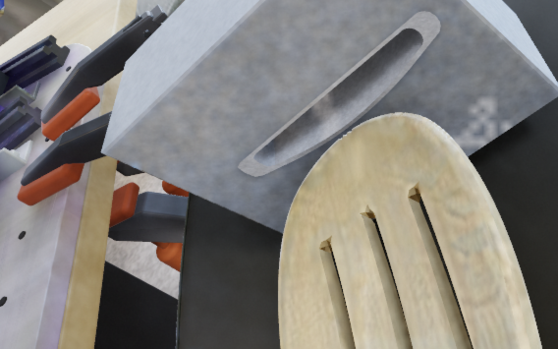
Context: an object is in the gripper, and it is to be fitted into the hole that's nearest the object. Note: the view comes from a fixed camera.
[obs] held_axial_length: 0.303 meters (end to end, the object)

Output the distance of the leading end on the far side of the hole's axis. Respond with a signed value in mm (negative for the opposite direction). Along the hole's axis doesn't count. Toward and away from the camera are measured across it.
5
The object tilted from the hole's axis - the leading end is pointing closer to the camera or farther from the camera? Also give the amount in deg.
2.9 degrees closer
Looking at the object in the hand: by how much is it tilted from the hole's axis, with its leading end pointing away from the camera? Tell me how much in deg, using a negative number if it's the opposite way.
-2.9
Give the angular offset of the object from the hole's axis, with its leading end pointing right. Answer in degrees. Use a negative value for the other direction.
-3.2
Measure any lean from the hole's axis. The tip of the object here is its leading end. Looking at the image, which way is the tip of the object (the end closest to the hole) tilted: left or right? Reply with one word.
left
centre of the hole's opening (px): (340, 107)
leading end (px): (347, 135)
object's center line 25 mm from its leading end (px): (368, 220)
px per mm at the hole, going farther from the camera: 2.7
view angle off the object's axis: 51.0 degrees
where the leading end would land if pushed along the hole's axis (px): (344, 118)
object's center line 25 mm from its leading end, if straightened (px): (361, 218)
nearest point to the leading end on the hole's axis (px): (343, 123)
